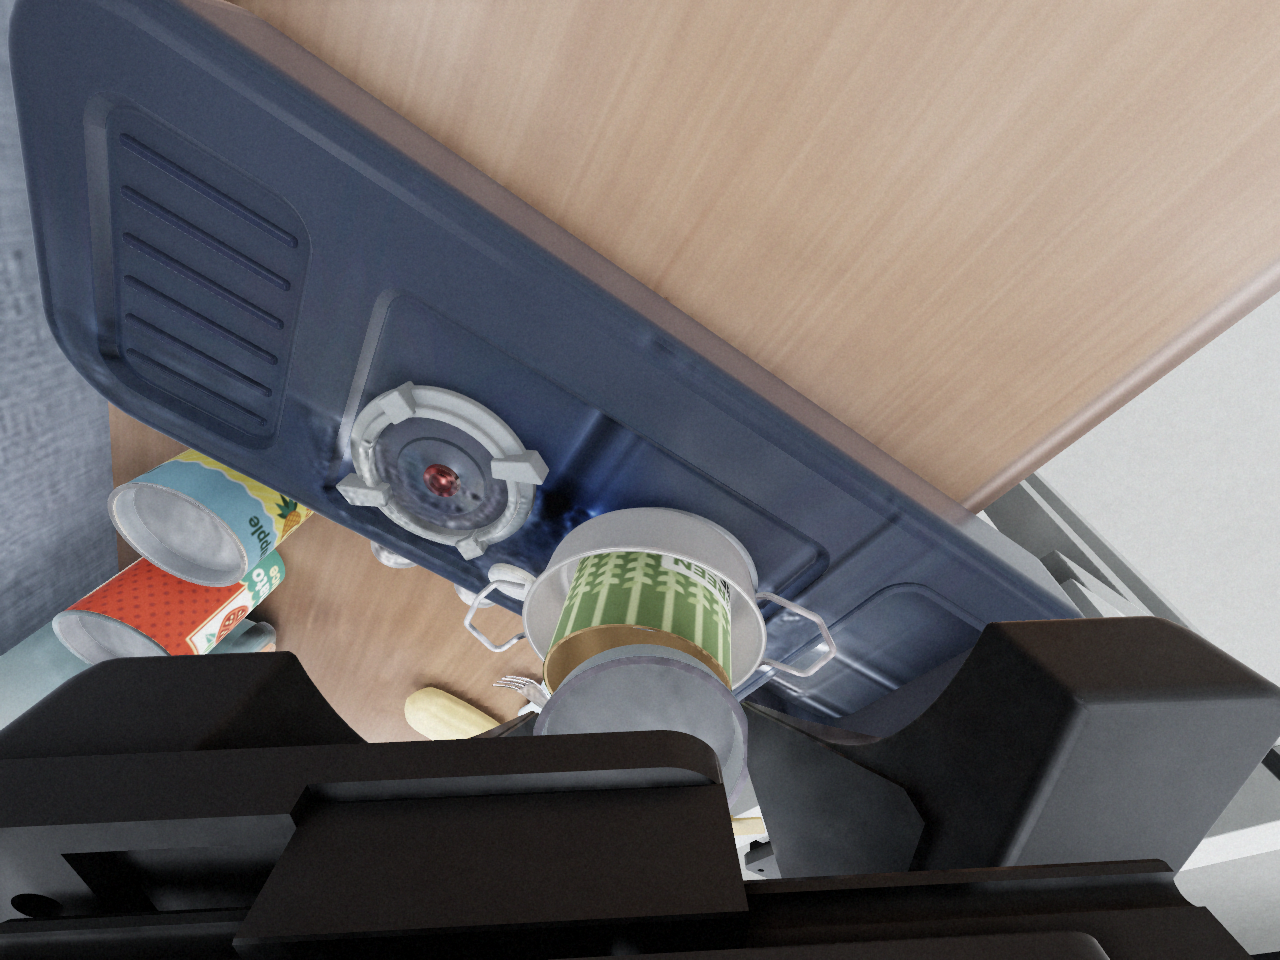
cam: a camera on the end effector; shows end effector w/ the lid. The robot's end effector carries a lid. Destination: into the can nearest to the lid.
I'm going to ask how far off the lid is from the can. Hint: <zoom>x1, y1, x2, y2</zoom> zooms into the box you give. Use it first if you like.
<zoom>490, 520, 900, 930</zoom>
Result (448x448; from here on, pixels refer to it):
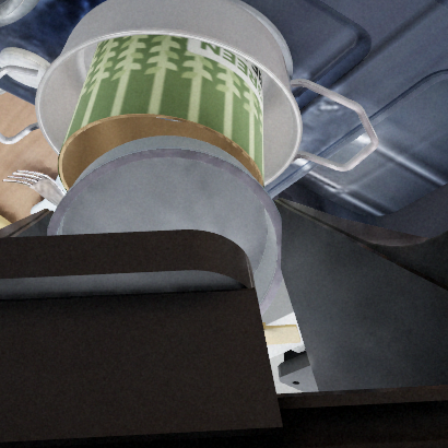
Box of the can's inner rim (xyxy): [61, 116, 259, 237]
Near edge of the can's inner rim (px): (167, 118)
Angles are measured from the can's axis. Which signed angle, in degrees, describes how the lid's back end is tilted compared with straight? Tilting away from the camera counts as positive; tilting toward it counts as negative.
-23°
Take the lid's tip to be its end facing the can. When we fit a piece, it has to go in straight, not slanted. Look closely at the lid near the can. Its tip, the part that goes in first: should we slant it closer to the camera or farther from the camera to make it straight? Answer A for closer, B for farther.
A
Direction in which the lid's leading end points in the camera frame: [-0.03, -0.20, 0.98]
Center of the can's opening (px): (158, 183)
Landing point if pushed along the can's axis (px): (171, 184)
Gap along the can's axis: 14 mm
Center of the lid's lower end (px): (165, 229)
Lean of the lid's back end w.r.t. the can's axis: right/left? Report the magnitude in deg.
Right, 7°
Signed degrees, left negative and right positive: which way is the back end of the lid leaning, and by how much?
+7°
